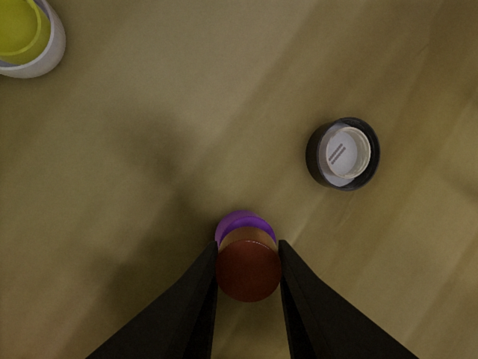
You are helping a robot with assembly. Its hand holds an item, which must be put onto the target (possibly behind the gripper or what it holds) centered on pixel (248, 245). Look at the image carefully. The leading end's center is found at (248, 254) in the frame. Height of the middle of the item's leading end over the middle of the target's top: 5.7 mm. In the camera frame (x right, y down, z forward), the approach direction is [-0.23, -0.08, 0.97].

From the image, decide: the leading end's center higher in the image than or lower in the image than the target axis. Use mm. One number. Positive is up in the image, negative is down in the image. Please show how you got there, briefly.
Leading end at (248, 254), target at (248, 245)
Gap along the axis ≈ 5.7 mm
Pushed straight on, it lands at (245, 250)
Its miss has a component of 4.2 px down in the image
Scale that way ≈ 1.86 px/mm
Offset = 4.2 / 1.86 = 2.3 mm
So: -2.3
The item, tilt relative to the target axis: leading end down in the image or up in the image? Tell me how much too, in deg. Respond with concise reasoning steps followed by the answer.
Leading end at (248, 254)
10 mm back along its center line: (248, 264)
If it were straight, that would be at (253, 263)
The difference has a component of 1.1 px down in the image
At about 2.11 px/mm, that's 1.1 / 2.11 = 0.5 mm
Its back end leans asin(0.5 / 10) = 3° that way, so its leading end points up in the image
So: 3° up
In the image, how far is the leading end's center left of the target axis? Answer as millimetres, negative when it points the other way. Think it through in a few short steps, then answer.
Leading end at (248, 254), target at (248, 245)
Gap along the axis ≈ 5.7 mm
Pushed straight on, it lands at (245, 250)
Its miss has a component of 3.5 px left
Scale that way ≈ 1.85 px/mm
Offset = 3.5 / 1.85 = 1.9 mm
So: +1.9
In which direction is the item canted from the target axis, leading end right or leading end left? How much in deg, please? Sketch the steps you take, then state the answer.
Leading end at (248, 254)
10 mm back along its center line: (248, 264)
If it were straight, that would be at (253, 263)
The difference has a component of 5.6 px left
At about 2.11 px/mm, that's 5.6 / 2.11 = 2.7 mm
Its back end leans asin(2.7 / 10) = 16° that way, so its leading end points right
So: 16° right
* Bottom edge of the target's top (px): (248, 274)
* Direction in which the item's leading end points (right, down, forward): [0.04, -0.13, 0.99]
